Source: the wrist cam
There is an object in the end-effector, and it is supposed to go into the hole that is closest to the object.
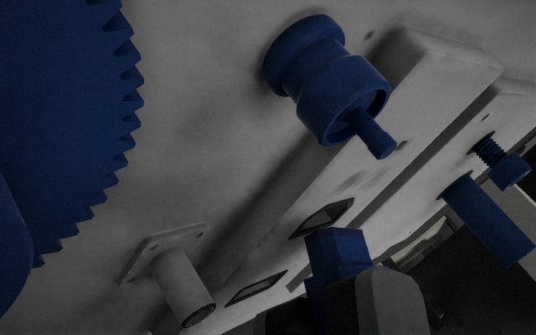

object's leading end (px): [336, 233]
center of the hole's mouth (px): [325, 217]
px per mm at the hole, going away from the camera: 0.9
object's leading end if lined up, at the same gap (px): [337, 232]
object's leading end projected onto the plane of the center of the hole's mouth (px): [324, 218]
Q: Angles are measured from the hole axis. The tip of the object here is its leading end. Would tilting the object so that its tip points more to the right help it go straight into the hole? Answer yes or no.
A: no
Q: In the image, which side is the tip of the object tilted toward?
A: Right
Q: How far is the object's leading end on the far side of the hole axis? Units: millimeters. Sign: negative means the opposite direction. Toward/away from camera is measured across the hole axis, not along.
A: 0.5
